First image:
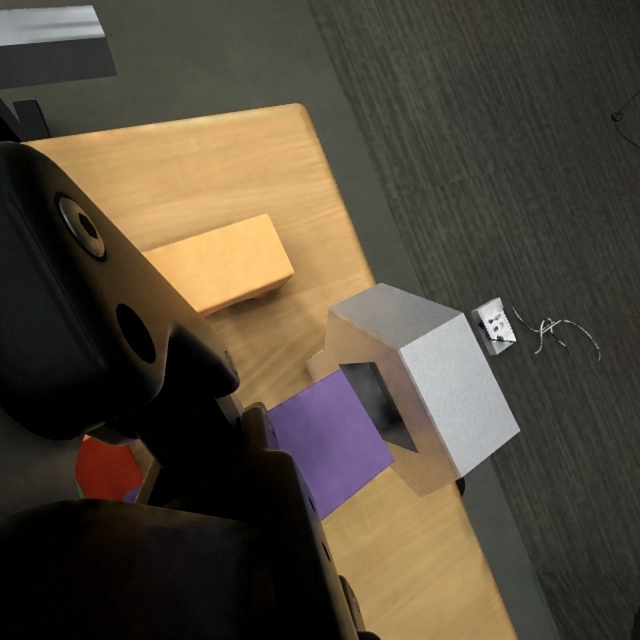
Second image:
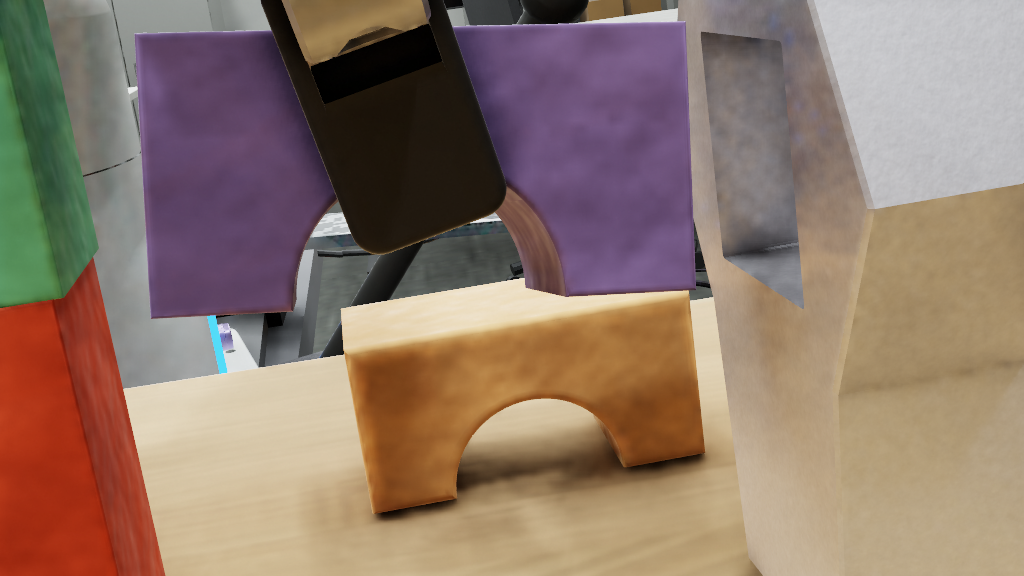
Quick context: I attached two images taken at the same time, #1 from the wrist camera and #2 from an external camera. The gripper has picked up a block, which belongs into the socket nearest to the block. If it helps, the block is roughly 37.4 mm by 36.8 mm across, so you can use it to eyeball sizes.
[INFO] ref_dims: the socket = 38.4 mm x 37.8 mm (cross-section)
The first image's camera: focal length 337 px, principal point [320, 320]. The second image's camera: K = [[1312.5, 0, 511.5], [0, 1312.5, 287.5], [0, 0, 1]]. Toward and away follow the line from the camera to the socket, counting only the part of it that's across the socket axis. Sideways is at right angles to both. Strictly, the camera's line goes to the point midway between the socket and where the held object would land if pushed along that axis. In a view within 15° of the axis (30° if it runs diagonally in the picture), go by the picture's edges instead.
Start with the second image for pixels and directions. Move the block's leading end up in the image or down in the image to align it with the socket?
Down

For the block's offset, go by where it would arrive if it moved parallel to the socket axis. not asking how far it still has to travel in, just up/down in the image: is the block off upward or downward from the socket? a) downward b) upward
b

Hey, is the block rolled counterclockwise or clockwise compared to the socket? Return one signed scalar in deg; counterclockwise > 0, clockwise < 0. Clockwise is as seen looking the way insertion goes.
11

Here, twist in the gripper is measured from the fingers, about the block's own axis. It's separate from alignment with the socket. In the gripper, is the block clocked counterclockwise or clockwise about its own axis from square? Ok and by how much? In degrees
14° counterclockwise

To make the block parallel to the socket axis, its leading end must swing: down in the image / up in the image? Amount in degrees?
7° up

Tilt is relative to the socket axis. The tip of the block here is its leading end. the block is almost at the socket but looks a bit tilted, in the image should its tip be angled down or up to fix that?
its tip should be angled up.

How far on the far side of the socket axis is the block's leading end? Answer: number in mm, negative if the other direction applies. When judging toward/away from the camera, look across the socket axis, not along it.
0.5

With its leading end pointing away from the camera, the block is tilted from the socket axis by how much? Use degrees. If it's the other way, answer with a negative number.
1

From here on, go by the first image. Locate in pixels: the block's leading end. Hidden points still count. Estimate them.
[347, 419]

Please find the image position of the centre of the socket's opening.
[373, 403]

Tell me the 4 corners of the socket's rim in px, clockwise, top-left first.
[338, 364], [374, 361], [419, 454], [372, 435]

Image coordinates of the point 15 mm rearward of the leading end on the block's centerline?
[316, 439]

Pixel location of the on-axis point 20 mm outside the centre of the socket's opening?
[334, 428]

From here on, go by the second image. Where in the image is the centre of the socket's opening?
[748, 161]

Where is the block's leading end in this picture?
[658, 163]

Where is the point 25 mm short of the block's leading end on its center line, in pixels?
[496, 169]

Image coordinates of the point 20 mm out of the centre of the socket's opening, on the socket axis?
[622, 182]

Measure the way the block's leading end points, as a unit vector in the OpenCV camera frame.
[0.99, -0.05, 0.15]

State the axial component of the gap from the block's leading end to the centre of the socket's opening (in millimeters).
14.0

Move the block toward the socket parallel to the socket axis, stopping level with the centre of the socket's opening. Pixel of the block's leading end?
[745, 149]

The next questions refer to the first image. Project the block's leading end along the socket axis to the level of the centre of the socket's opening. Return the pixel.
[374, 402]

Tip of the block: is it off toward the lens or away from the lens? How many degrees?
Away from the lens, 7°

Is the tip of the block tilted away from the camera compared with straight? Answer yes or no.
yes
